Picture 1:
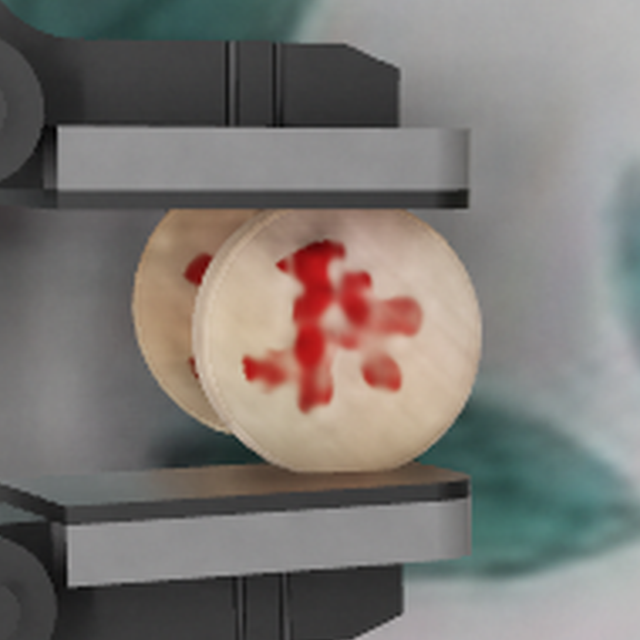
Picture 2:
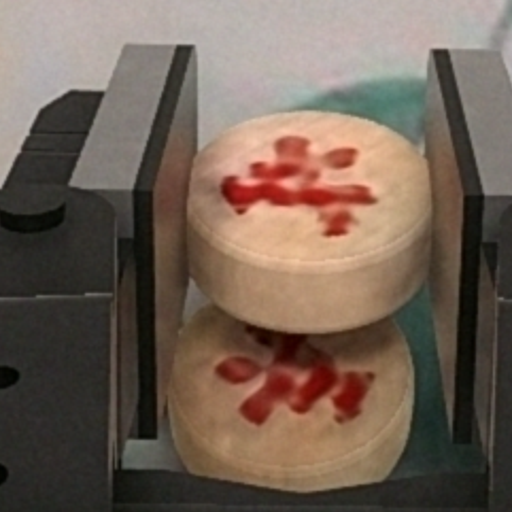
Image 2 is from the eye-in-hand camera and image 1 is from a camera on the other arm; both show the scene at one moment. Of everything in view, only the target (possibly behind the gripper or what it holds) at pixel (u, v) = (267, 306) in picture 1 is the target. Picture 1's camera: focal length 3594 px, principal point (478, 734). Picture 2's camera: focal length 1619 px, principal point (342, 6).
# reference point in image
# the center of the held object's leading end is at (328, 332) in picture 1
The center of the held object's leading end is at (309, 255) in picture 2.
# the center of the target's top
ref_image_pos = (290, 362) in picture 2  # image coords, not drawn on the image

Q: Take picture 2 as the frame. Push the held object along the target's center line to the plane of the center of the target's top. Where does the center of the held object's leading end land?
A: (309, 318)
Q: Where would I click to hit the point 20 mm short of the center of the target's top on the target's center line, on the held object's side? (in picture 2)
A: (289, 225)
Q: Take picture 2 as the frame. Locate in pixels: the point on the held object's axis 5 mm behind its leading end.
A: (309, 215)
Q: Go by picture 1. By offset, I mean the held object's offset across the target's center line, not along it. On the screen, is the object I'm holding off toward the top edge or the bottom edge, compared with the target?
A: bottom
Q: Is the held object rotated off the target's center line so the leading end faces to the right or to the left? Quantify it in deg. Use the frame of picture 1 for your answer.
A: Left, 9 degrees
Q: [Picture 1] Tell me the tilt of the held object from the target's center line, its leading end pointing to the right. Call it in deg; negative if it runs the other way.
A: -9
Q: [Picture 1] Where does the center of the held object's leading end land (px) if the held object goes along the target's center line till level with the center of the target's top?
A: (328, 325)
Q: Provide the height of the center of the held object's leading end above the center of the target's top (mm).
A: 10 mm
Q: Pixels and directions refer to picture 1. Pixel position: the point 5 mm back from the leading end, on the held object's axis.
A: (337, 335)
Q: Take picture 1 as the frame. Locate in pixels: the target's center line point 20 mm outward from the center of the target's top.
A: (263, 318)
